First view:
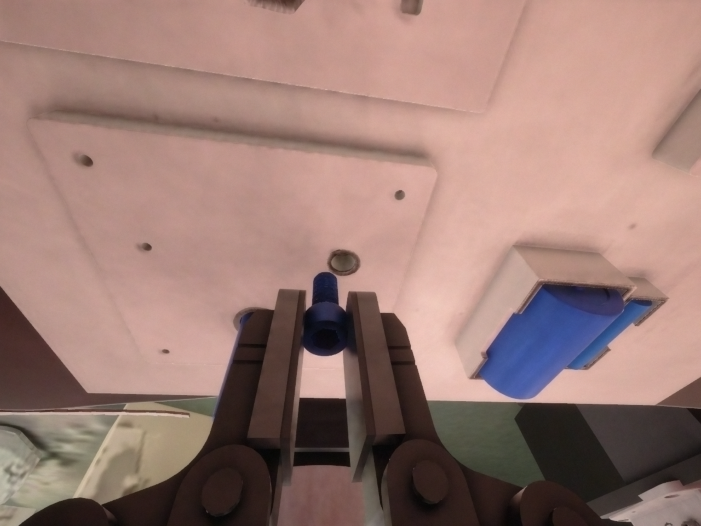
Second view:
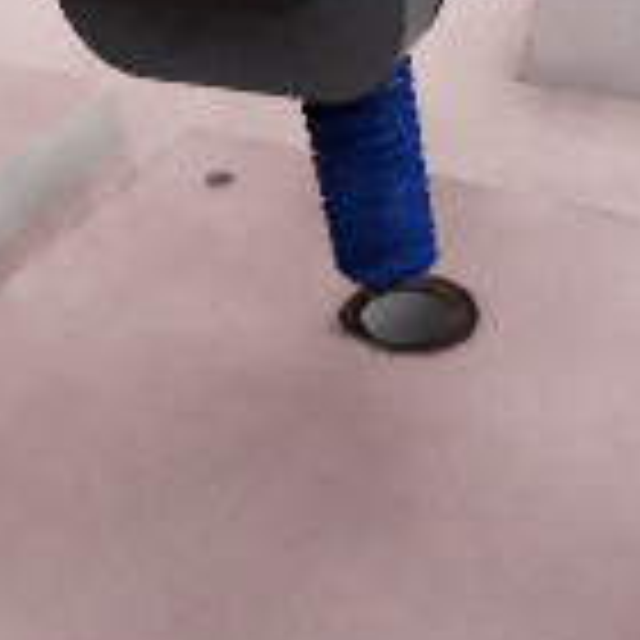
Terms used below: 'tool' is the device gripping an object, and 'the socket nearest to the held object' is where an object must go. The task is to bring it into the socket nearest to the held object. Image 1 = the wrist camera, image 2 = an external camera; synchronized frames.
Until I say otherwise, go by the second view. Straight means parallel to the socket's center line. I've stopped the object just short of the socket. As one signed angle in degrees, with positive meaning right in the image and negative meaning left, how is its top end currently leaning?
-9°
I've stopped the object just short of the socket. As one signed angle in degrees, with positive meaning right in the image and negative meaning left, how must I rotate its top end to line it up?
9°
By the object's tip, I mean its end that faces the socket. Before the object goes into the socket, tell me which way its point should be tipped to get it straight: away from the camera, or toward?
Away
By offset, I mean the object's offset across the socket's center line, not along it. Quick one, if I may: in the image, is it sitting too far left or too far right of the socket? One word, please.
left
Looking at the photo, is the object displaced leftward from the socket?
Yes
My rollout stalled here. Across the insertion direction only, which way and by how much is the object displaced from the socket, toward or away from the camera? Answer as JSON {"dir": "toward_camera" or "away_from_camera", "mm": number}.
{"dir": "toward_camera", "mm": 6}
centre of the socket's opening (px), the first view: (343, 263)
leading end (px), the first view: (325, 281)
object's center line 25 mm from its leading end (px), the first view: (325, 331)
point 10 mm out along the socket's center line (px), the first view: (344, 281)
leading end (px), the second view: (386, 261)
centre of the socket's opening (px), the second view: (409, 313)
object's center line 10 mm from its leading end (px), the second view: (365, 142)
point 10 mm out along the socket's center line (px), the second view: (412, 219)
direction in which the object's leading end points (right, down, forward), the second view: [0.20, 0.75, 0.63]
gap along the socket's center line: 10 mm
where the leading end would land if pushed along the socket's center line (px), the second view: (386, 357)
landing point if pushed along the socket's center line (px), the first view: (325, 262)
